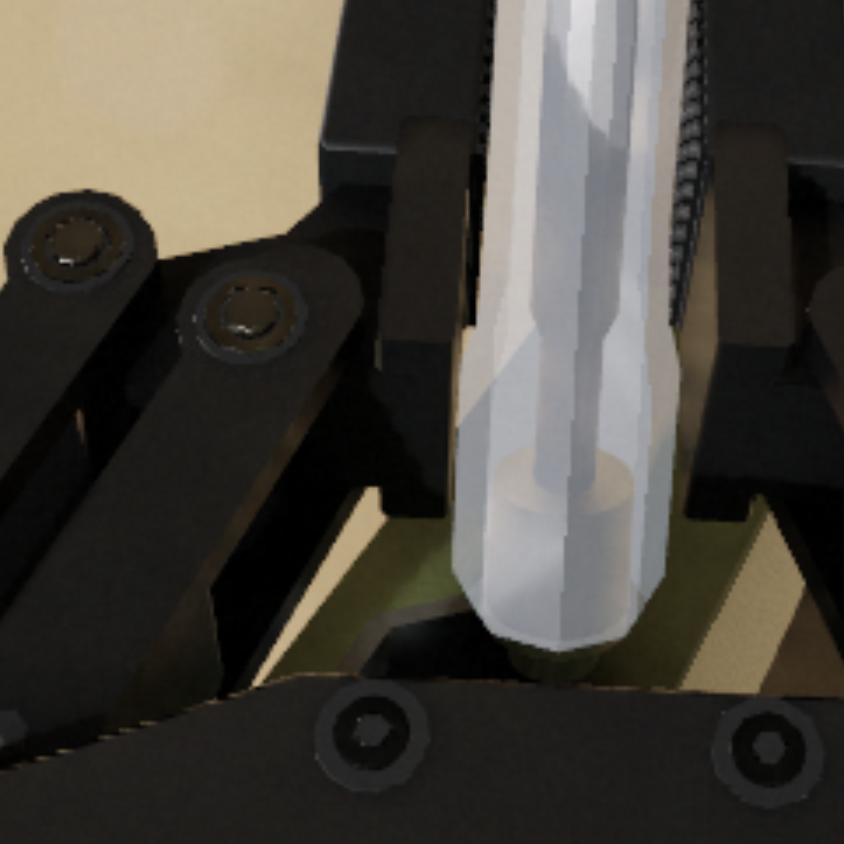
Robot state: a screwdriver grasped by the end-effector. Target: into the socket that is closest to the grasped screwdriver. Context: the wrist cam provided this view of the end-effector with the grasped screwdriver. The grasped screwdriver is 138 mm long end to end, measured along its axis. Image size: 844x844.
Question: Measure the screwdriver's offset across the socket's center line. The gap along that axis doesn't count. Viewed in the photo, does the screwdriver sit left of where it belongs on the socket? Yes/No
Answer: No
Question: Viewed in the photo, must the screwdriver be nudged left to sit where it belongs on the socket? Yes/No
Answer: Yes
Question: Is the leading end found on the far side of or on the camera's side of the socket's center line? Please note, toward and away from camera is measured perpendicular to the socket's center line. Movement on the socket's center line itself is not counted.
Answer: Far side
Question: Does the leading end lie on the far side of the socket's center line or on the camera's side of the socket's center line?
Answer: Far side
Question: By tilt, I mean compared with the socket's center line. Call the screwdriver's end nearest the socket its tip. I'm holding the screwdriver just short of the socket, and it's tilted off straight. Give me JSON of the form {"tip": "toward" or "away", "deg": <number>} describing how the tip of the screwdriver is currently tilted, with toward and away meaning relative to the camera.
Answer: {"tip": "toward", "deg": 8}
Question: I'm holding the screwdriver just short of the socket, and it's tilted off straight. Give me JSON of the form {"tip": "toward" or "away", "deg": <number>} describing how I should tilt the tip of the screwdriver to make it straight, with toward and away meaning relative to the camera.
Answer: {"tip": "away", "deg": 8}
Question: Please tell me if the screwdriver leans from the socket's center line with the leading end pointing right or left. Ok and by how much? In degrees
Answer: 3 degrees right
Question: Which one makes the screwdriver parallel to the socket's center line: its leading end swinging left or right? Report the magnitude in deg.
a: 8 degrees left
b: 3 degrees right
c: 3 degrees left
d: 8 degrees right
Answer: c
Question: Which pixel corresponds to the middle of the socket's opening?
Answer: [466, 689]
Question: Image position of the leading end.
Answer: [553, 661]
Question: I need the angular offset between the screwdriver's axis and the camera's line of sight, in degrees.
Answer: 55
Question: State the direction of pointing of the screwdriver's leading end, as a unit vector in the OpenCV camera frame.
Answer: [-0.06, 0.94, 0.32]
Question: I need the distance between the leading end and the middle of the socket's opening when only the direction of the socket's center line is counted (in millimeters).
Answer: 1
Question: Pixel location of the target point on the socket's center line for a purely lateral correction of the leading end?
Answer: [467, 679]
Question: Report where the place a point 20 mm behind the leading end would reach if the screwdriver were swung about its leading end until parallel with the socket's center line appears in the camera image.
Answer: [585, 421]
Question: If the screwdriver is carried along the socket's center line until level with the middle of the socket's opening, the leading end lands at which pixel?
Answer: [551, 672]
